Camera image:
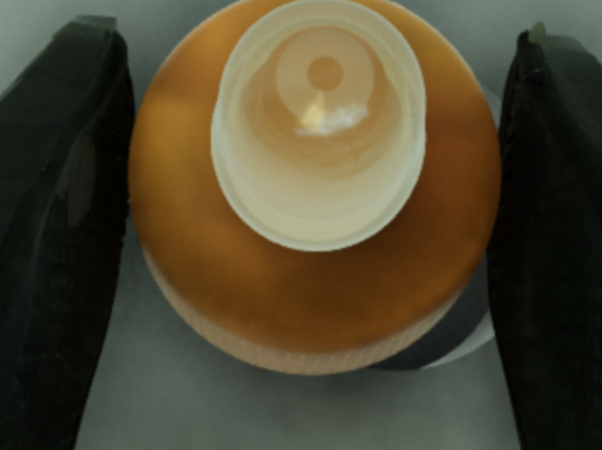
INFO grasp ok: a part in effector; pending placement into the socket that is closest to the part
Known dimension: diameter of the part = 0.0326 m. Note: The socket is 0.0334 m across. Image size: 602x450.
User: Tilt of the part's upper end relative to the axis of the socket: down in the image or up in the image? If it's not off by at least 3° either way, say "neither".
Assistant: neither
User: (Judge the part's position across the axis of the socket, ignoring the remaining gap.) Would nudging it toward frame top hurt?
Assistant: No
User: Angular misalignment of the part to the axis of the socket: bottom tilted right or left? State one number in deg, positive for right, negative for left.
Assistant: 1
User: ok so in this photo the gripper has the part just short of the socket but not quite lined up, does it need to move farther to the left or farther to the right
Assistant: farther to the right
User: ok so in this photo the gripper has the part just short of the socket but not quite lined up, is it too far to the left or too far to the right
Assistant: too far to the left
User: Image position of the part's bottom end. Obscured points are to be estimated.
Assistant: (311, 191)
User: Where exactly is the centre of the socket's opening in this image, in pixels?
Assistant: (393, 206)
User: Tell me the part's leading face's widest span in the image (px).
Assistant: 351 px
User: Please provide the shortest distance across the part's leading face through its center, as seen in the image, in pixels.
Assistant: 348 px
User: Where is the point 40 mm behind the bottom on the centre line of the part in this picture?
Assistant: (316, 81)
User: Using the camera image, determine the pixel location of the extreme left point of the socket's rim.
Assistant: (236, 205)
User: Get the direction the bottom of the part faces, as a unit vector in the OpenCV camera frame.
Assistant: [-0.01, 0.35, 0.94]
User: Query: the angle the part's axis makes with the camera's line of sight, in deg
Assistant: 10°
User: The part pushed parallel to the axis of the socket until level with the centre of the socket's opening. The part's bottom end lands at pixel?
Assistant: (308, 216)
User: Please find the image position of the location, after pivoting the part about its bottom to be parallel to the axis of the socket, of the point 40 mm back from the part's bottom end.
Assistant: (324, 95)
